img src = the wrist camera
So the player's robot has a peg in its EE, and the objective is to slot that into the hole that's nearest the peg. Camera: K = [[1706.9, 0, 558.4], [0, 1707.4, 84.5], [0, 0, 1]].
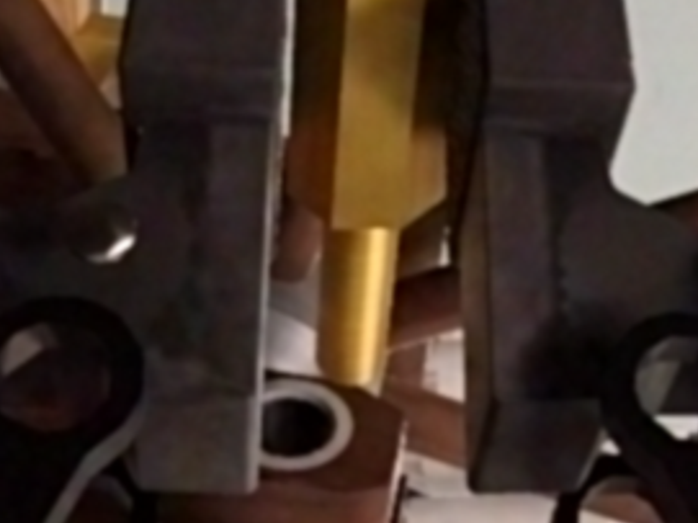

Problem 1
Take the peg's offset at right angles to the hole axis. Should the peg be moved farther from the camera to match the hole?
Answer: No
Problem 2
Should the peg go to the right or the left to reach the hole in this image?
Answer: The left
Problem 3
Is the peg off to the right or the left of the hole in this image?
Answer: The right
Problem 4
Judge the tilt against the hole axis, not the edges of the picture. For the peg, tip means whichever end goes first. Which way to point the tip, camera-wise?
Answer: Toward the camera.
